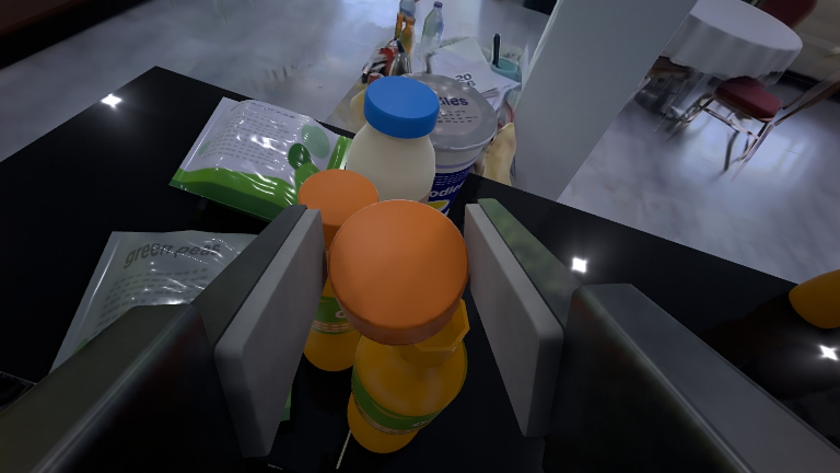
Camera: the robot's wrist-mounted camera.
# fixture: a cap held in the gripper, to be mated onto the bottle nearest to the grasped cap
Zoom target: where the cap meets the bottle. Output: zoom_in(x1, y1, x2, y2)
zoom_in(270, 170, 540, 440)
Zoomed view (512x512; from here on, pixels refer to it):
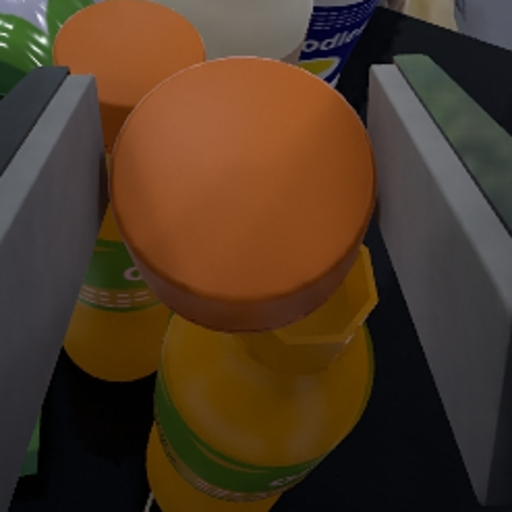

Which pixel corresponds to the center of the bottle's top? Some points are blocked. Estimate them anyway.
(307, 275)

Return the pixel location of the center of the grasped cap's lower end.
(245, 216)

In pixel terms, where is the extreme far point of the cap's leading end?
(285, 120)

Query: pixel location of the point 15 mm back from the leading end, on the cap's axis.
(244, 175)

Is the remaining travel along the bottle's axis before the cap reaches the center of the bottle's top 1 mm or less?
no

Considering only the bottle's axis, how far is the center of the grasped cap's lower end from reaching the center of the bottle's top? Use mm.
29.2 mm

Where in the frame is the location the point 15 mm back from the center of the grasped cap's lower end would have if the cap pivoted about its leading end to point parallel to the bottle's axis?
(263, 156)

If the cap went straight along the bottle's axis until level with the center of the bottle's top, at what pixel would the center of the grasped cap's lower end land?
(220, 300)

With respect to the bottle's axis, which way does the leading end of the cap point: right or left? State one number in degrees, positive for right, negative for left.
4

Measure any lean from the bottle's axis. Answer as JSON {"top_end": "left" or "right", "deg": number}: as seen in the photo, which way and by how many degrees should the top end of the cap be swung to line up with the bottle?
{"top_end": "right", "deg": 4}

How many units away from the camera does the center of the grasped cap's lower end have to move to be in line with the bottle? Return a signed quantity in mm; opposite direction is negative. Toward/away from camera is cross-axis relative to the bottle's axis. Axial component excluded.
10.9

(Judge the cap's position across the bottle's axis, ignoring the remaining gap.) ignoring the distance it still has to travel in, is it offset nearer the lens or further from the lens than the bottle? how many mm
nearer the lens, 10.9 mm

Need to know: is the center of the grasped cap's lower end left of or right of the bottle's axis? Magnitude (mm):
left, 12.6 mm

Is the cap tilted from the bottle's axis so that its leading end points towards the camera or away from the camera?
away

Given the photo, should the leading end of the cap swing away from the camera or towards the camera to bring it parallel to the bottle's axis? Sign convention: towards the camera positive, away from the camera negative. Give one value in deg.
13
